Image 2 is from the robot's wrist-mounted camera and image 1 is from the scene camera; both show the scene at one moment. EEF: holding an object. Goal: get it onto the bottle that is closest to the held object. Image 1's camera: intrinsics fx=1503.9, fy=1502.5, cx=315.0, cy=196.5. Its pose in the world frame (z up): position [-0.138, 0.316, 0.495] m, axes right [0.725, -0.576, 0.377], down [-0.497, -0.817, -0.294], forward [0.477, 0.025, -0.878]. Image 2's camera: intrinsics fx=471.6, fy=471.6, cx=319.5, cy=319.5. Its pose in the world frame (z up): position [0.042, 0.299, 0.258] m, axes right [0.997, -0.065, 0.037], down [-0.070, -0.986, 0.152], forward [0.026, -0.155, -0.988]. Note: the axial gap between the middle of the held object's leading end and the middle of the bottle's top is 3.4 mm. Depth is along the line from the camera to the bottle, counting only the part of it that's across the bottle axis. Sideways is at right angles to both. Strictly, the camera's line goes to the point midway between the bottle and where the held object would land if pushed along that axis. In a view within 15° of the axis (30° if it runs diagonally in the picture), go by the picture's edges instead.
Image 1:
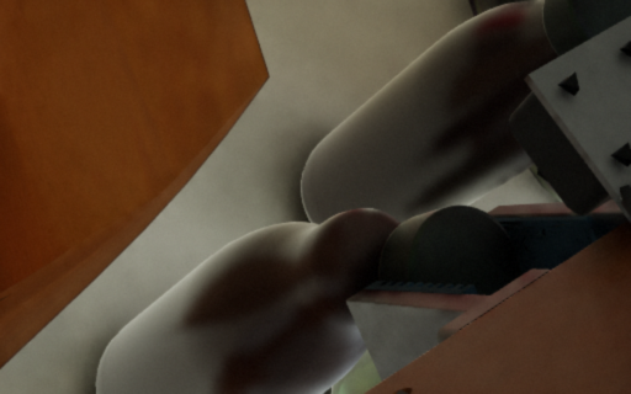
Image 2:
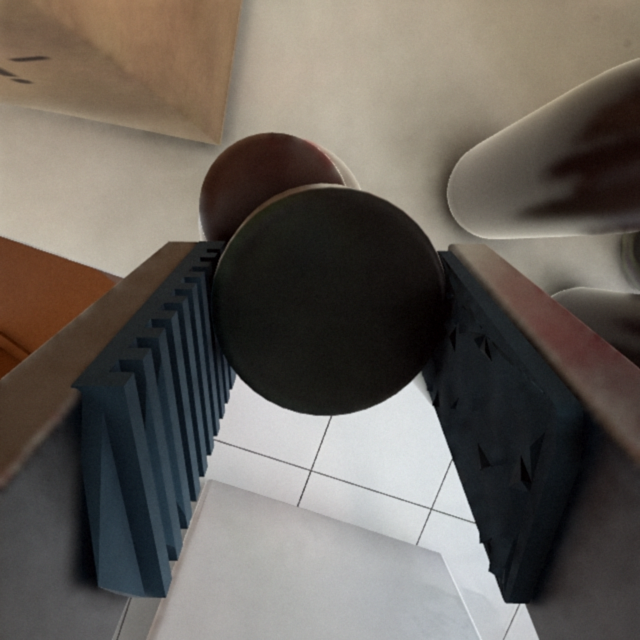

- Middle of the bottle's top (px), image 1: (375, 254)
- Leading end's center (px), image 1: (433, 279)
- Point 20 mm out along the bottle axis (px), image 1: (411, 232)
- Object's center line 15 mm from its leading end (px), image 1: (469, 270)
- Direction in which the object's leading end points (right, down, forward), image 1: [-0.49, 0.18, 0.85]
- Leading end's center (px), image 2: (322, 285)
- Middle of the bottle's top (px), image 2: (272, 209)
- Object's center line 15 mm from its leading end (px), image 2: (332, 312)
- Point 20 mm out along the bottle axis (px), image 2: (262, 195)
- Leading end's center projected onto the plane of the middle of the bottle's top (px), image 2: (321, 283)
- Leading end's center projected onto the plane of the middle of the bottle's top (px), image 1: (426, 282)
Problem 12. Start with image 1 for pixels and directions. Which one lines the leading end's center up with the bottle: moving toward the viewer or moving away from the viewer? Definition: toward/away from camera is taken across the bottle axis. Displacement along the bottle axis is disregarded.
Toward
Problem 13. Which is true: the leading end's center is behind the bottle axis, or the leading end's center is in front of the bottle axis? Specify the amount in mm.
Behind, 8.3 mm
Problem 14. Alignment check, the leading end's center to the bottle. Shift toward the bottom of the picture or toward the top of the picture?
Up
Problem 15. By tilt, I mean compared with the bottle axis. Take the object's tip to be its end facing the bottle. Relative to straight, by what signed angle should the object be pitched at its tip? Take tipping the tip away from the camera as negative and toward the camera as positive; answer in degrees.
-3°
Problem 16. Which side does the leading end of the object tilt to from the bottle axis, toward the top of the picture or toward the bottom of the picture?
Up
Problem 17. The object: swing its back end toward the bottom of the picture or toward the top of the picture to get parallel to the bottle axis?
Up
